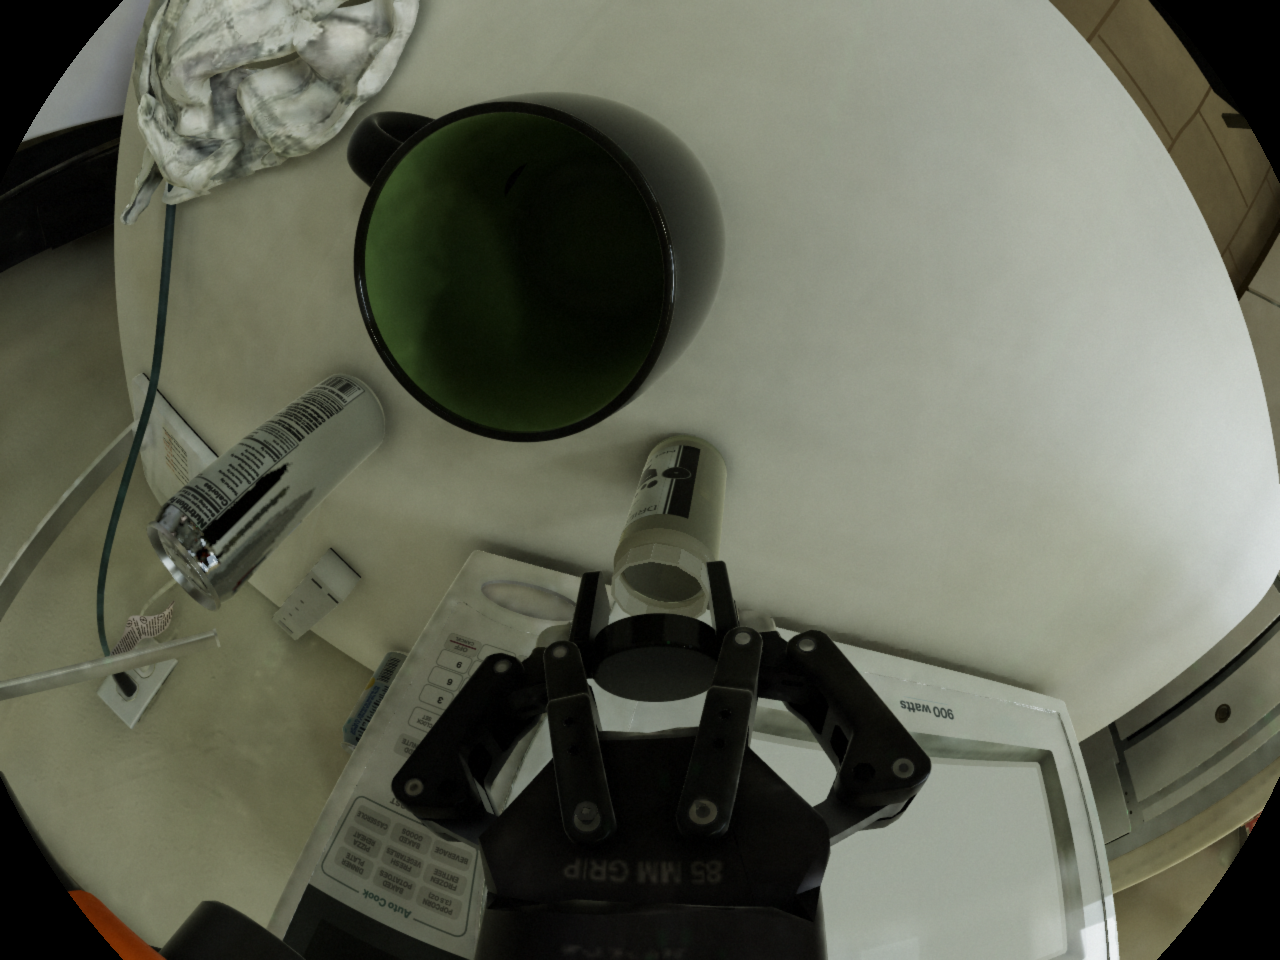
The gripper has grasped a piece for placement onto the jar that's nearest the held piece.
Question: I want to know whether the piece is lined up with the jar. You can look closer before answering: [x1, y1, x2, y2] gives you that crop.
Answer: [560, 520, 760, 720]
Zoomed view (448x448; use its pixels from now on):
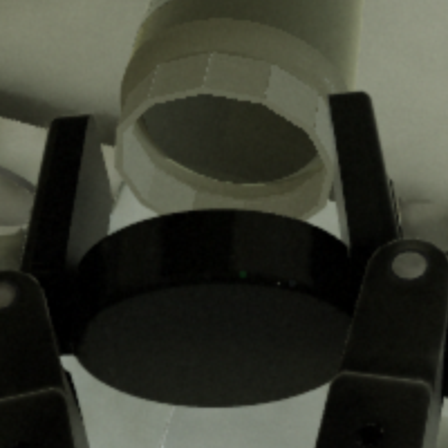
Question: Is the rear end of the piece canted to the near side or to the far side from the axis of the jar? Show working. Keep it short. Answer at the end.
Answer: If it were straight, the piece would be seen about 55° from end-on
It's seen about 60° from end-on
Its rear end leans 60 - 55 = 5° to the far side, so its leading end points to the near side
=> far side
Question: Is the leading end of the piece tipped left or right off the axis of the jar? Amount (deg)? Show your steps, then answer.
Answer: Leading end at [217, 286]
10 mm back along its center line: [218, 342]
If it were straight, that would be at [206, 338]
The difference has a component of 12.9 px right
At about 6.66 px/mm, that's 12.9 / 6.66 = 1.9 mm
Its rear end leans asin(1.9 / 10) = 11° that way, so its leading end points left
=> left, 11°
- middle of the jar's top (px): [222, 169]
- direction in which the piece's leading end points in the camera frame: [0.01, -0.65, 0.76]
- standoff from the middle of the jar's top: 24.2 mm
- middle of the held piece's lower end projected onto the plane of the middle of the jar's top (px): [241, 172]
